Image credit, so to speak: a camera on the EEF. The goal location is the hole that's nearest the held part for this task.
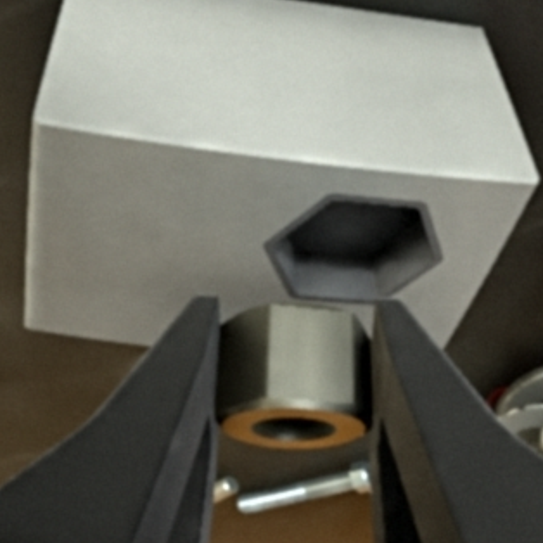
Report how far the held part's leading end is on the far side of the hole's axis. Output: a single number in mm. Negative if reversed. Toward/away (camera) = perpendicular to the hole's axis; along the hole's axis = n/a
3.8

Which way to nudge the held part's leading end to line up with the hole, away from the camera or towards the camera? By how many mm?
3.8 mm towards

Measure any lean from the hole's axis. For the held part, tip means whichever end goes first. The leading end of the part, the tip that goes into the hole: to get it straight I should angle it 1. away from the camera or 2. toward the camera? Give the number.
1

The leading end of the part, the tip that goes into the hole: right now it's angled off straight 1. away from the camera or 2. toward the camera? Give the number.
2

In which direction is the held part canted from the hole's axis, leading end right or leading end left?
Right

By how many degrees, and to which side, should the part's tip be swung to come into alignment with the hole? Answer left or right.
5 degrees, left

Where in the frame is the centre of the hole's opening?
[355, 253]

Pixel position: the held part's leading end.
[295, 330]

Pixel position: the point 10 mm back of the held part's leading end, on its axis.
[294, 404]

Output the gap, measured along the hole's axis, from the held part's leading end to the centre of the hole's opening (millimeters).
8.3

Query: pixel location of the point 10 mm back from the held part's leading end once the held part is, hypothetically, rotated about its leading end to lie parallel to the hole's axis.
[300, 397]

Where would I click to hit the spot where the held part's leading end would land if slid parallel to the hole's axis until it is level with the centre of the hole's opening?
[291, 278]

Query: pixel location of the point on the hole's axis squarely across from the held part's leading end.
[362, 305]

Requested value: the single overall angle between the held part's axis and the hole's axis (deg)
12
